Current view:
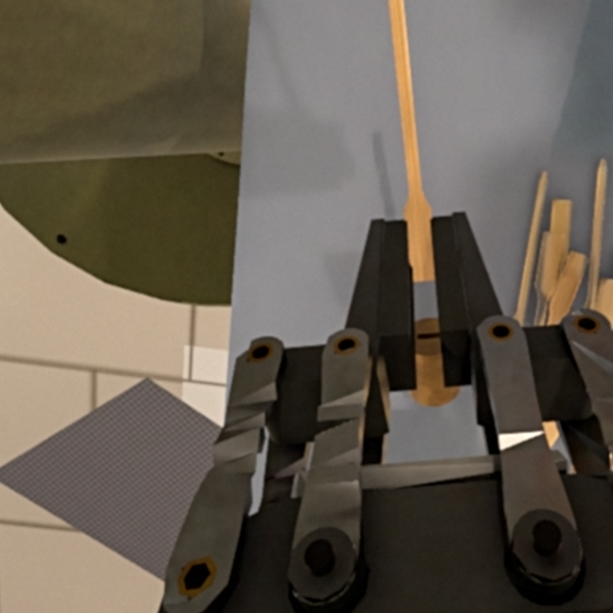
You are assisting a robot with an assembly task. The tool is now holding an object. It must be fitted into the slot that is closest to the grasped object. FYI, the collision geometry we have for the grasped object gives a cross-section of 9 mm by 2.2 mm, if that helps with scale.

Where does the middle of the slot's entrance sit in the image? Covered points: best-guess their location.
x=429, y=335
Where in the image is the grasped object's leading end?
x=424, y=279
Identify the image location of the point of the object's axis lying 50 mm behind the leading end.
x=411, y=146
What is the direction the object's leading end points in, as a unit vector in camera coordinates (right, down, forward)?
[0.08, 0.83, 0.55]
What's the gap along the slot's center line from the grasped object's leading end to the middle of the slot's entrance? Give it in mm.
29.0 mm
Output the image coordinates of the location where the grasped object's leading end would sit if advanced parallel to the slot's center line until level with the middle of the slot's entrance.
x=430, y=339
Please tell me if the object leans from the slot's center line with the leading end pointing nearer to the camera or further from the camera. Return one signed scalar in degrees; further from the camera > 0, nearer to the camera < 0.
0
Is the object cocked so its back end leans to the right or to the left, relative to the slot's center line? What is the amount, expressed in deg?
0°
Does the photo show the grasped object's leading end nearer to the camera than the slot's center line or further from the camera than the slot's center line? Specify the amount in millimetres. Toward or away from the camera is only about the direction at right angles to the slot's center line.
nearer, 1.9 mm
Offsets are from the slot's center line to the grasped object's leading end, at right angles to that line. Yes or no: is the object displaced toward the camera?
Yes
